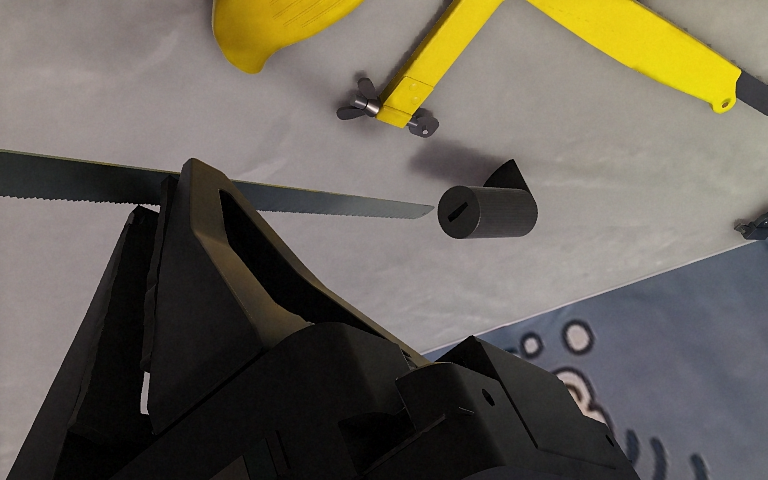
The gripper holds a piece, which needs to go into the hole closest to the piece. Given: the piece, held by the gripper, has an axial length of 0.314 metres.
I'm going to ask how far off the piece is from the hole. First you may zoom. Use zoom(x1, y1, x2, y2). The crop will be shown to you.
zoom(340, 100, 510, 270)
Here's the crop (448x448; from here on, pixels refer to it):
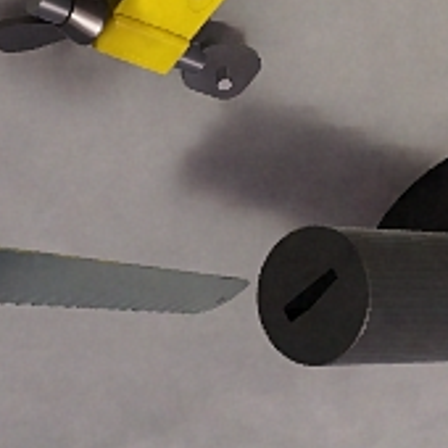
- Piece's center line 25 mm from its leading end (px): (188, 294)
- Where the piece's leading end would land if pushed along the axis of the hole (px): (322, 299)
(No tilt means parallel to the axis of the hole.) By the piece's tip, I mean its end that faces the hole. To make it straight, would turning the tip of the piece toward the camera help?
Yes
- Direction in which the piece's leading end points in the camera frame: [0.35, -0.01, 0.94]
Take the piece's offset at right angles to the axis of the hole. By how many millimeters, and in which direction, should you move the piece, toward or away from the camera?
3 mm away from the camera
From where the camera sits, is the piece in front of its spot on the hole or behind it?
in front
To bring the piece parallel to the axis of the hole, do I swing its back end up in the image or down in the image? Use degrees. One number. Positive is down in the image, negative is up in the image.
1
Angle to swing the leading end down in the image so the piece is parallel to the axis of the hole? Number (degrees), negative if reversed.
-1
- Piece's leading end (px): (230, 297)
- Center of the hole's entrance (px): (311, 295)
